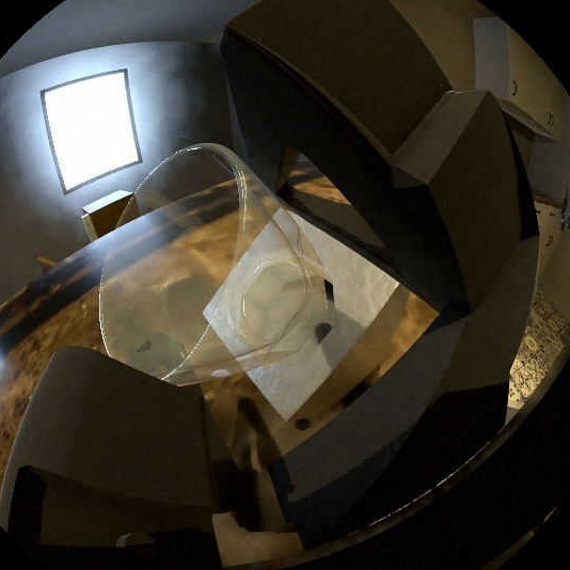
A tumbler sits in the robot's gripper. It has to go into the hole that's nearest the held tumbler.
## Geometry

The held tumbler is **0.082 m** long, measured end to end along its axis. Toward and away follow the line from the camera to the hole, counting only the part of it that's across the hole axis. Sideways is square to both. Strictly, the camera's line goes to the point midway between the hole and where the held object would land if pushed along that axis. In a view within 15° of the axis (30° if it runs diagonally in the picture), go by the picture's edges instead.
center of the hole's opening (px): (282, 309)
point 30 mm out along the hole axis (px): (253, 293)
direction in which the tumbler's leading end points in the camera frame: [0.51, 0.19, 0.84]
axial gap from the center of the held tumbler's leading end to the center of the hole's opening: 1.6 cm
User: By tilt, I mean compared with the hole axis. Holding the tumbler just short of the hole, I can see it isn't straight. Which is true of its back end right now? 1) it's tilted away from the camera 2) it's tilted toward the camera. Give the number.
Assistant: 2
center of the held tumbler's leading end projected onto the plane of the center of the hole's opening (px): (291, 307)
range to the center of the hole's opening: 15.3 cm
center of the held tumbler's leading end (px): (277, 299)
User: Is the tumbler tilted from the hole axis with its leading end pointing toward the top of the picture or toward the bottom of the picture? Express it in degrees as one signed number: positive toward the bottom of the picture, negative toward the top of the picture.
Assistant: -6
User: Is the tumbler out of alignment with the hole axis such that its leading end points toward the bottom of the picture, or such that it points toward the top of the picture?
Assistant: up
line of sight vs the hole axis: 35°
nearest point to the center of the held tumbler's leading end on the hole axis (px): (267, 301)
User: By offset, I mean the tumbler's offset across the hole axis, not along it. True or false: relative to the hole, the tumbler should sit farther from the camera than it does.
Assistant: True
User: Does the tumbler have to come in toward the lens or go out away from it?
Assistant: out
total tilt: 9°
